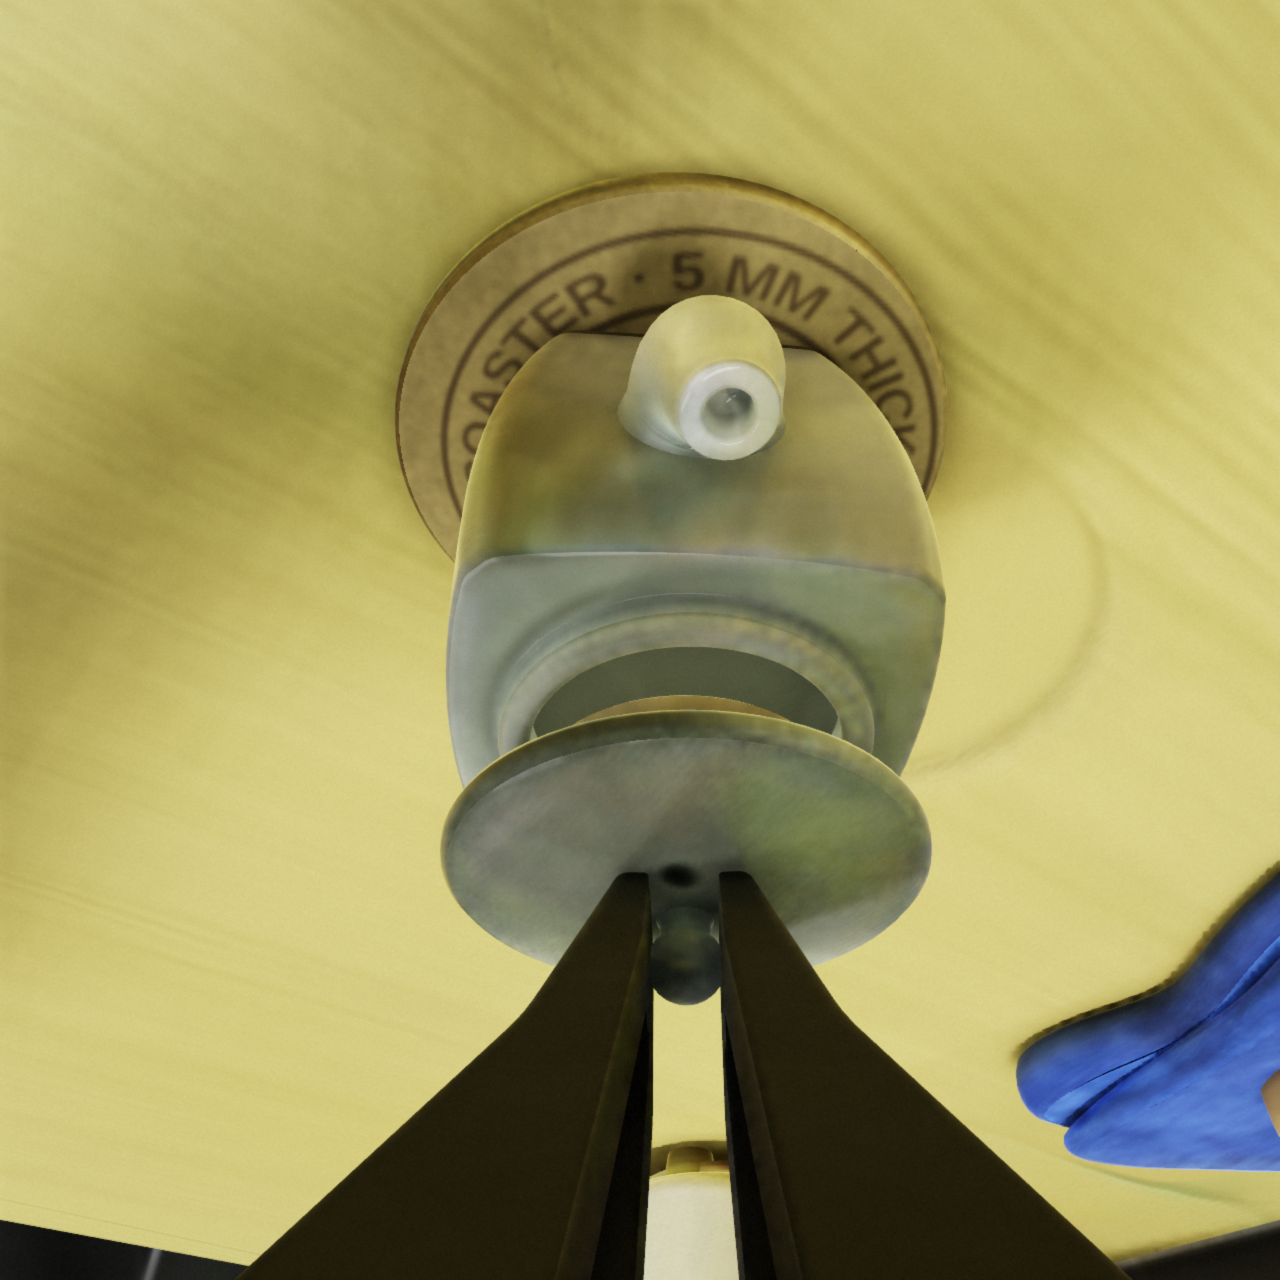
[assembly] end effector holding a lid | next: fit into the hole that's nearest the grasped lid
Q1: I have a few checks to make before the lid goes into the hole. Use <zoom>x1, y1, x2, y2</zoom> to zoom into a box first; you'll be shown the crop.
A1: <zoom>340, 560, 940, 1160</zoom>
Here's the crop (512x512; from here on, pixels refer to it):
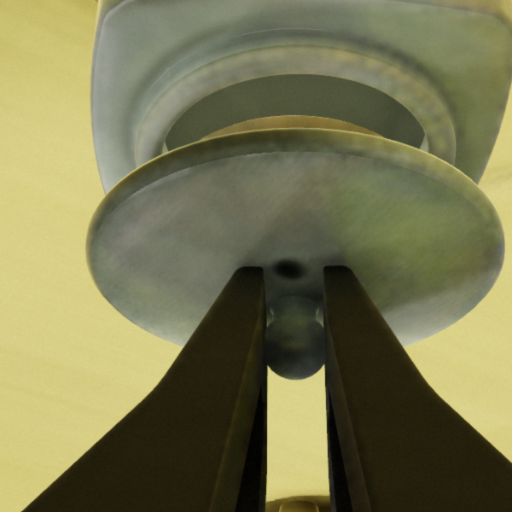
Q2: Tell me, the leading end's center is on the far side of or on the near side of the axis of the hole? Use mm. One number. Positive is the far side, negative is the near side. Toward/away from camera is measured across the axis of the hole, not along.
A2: -3
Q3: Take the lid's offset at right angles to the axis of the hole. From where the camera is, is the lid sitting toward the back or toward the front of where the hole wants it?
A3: front
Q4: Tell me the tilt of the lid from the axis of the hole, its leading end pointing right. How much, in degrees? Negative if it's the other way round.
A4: 0
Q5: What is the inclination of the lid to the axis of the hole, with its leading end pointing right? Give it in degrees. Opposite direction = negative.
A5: 0
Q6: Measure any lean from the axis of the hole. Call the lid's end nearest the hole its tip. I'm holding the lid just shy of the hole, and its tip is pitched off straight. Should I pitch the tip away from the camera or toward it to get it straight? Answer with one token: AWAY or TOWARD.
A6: AWAY
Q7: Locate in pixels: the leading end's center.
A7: (292, 195)
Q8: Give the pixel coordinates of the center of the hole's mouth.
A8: (295, 171)
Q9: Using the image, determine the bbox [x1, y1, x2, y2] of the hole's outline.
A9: [159, 78, 432, 247]
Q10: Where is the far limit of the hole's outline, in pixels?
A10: (297, 248)
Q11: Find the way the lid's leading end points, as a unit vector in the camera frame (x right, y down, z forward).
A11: [0.01, -0.73, 0.68]
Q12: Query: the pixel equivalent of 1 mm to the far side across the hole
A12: 4.2
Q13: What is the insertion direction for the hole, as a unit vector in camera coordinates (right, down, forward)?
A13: [0.01, -0.71, 0.70]
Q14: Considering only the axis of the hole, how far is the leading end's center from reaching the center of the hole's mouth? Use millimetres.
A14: 7 mm
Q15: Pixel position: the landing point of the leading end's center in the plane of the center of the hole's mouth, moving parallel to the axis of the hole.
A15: (291, 158)
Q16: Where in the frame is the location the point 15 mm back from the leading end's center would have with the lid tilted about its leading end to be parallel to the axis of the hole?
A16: (294, 287)
